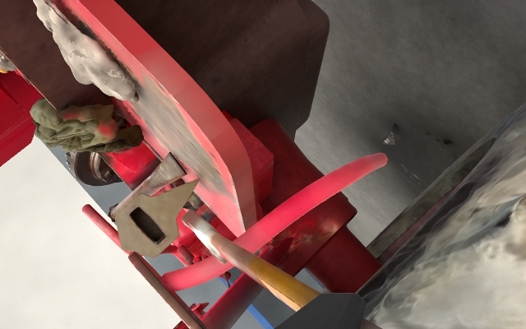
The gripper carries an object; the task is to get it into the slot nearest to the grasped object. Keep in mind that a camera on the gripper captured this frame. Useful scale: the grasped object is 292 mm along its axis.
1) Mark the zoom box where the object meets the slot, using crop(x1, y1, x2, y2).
crop(60, 109, 280, 329)
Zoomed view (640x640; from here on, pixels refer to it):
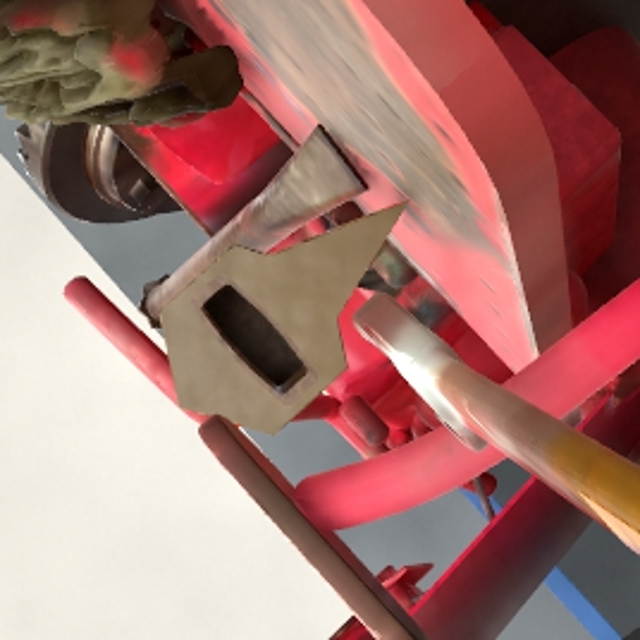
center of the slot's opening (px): [254, 339]

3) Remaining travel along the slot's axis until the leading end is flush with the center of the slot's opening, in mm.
Unclear from nearly end-on: probably 209 to 262 mm. A side view would settle it.

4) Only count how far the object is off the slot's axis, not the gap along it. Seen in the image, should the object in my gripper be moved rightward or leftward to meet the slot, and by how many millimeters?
Leftward, 28 mm

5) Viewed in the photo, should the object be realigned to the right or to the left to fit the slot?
Left
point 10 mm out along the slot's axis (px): [255, 341]

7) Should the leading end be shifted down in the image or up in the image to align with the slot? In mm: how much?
8 mm down

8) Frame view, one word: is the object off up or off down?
up
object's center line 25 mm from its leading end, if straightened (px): [429, 372]
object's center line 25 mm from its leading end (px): [441, 380]
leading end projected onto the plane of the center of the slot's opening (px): [339, 313]

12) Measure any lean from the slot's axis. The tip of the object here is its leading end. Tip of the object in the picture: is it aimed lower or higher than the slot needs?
higher

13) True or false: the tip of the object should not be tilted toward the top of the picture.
True
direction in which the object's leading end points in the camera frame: [-0.32, 0.00, 0.95]
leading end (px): [413, 362]
